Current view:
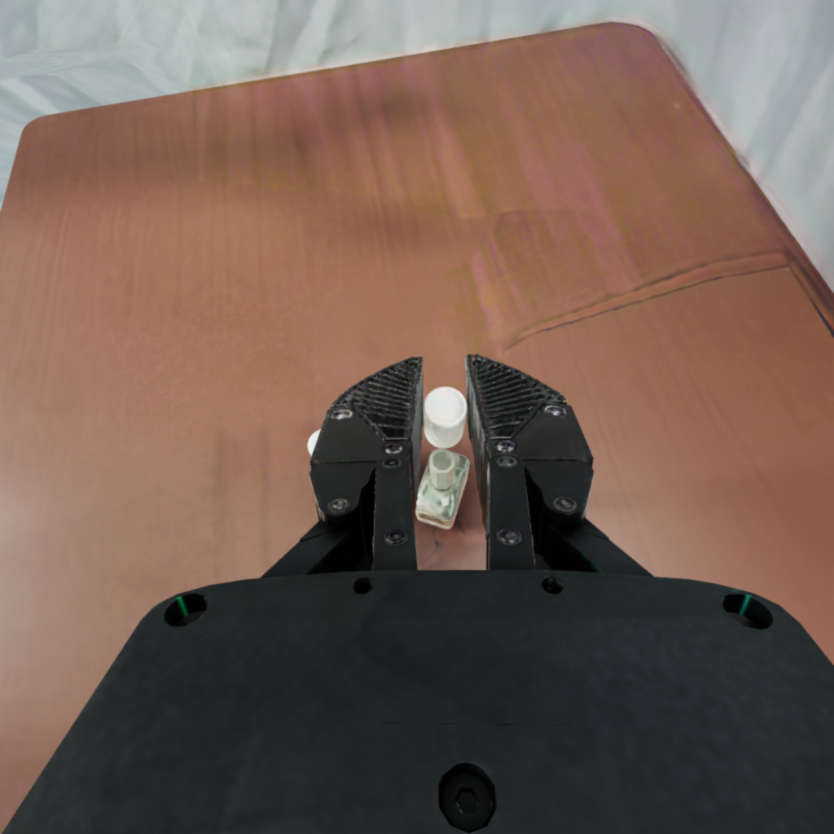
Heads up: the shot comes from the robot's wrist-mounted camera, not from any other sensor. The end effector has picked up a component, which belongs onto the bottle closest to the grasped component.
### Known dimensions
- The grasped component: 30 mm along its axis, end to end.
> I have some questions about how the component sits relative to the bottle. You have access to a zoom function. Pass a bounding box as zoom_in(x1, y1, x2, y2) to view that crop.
zoom_in(380, 390, 500, 510)
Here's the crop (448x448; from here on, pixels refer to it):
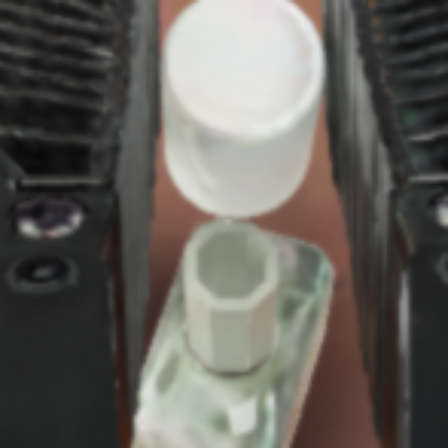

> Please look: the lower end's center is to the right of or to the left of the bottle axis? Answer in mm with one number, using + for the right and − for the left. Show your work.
Lower end at (237, 147), bottle at (231, 264)
Gap along the axis ≈ 23.4 mm
Pushed straight on, it lands at (236, 221)
Its miss has a component of 5.0 px to the right
Scale that way ≈ 8.16 px/mm
Offset = 5.0 / 8.16 = 0.6 mm
So: 0.6

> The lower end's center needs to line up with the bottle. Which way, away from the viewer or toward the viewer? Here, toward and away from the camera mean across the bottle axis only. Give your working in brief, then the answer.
Lower end at (237, 147), bottle at (231, 264)
Gap along the axis ≈ 23.4 mm
Pushed straight on, it lands at (236, 221)
Its miss has a component of 43.1 px away from the viewer
Scale that way ≈ 7.68 px/mm
Offset = 43.1 / 7.68 = 5.6 mm
So: toward

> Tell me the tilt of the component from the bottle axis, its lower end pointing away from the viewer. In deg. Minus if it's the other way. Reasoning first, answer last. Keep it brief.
If it were straight, the component would be seen about 23° from end-on
It's seen about 16° from end-on
Its top leans 23 - 16 = 7° toward the viewer, so its lower end points away from the viewer
So: 7

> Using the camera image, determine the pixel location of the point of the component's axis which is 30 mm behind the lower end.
(243, 60)

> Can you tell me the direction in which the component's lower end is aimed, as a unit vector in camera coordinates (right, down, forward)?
[0.04, 0.30, 0.95]

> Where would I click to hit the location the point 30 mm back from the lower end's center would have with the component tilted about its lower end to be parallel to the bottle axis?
(238, 24)
